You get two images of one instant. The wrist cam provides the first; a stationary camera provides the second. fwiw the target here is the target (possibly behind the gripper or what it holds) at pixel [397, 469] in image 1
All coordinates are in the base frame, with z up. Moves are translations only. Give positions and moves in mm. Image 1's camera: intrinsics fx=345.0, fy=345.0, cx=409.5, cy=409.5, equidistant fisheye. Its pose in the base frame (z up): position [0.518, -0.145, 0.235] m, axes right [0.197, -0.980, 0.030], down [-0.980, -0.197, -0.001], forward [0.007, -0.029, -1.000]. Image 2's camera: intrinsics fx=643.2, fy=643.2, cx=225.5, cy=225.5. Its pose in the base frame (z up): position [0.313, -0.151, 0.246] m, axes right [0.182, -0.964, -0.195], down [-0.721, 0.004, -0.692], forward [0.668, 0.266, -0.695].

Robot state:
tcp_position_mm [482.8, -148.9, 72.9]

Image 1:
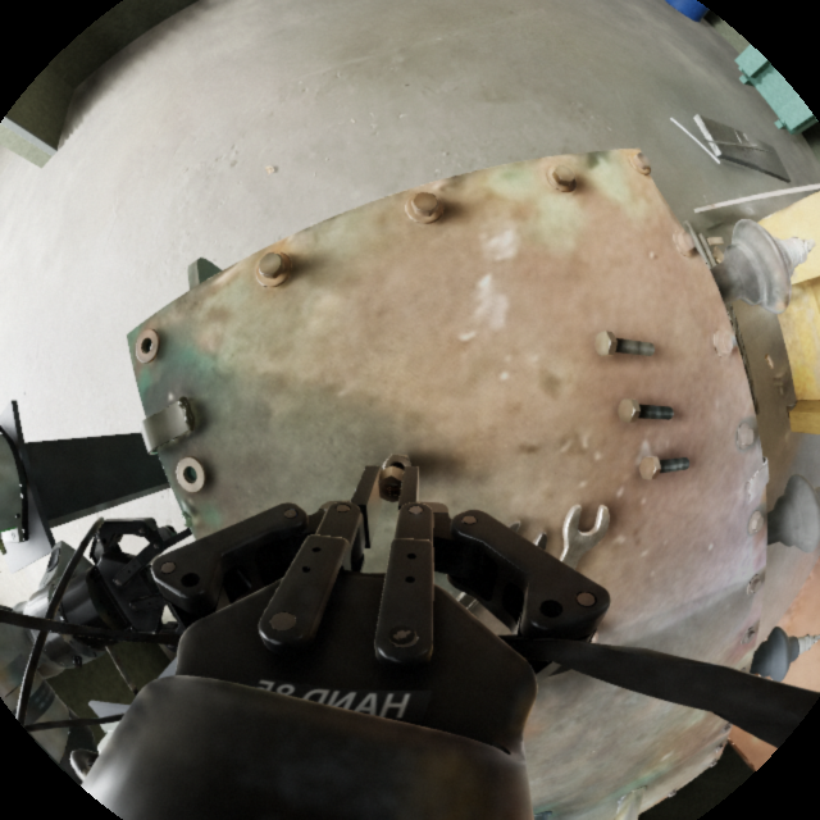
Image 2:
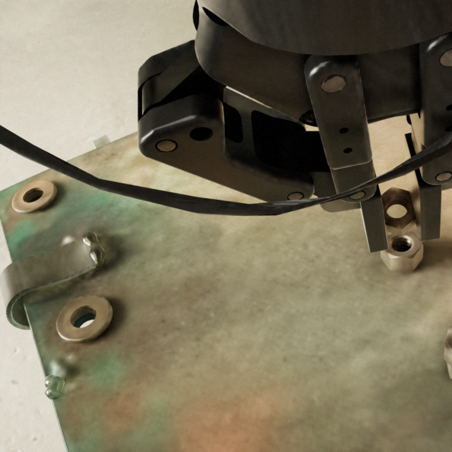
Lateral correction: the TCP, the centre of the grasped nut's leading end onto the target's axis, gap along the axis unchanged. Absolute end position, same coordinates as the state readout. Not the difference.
[484.8, -150.5, 72.9]
